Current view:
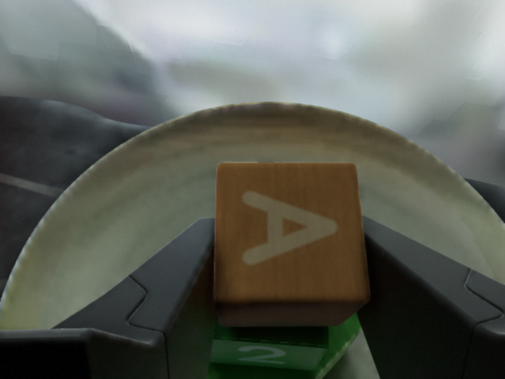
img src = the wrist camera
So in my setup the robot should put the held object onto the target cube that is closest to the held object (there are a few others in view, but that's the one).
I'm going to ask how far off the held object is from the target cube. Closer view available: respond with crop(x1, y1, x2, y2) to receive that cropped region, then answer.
crop(120, 99, 400, 379)
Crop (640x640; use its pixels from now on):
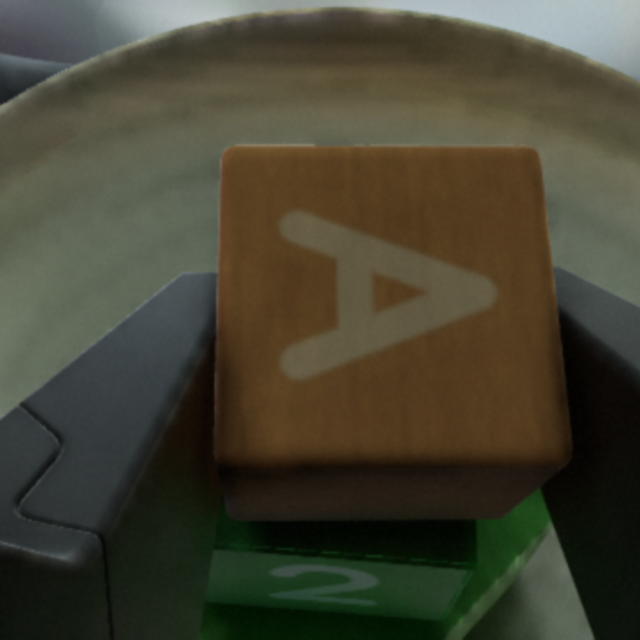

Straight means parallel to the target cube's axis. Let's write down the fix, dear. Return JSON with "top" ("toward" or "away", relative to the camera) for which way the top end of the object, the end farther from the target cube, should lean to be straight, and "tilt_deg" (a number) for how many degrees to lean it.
{"top": "away", "tilt_deg": 6}

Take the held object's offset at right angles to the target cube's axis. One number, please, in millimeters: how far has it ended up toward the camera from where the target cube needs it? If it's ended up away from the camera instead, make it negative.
-2.9 mm

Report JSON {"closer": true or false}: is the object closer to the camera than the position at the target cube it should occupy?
{"closer": false}

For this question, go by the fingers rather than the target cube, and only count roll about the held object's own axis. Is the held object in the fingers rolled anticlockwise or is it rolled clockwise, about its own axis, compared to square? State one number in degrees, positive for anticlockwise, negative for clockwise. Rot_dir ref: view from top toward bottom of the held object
-1

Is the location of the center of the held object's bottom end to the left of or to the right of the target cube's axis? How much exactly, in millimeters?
Right, 2.5 mm

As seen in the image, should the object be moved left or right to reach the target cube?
Left

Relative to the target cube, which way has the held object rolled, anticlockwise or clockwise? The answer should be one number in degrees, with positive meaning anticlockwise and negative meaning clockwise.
5

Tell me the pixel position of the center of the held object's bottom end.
[362, 384]

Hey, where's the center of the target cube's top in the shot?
[335, 415]

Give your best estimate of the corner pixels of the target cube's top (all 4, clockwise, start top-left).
[210, 278], [477, 297], [478, 571], [175, 547]

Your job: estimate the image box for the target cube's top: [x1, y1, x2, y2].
[175, 278, 478, 571]

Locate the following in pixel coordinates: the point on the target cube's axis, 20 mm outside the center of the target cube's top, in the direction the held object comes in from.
[343, 340]

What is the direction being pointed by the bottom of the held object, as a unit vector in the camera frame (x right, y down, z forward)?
[-0.03, 0.41, 0.91]

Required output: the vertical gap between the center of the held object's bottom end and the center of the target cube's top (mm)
2.7 mm

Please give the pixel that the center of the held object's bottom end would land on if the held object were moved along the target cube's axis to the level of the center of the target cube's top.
[361, 393]

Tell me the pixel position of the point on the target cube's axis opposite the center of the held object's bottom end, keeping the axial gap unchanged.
[336, 406]
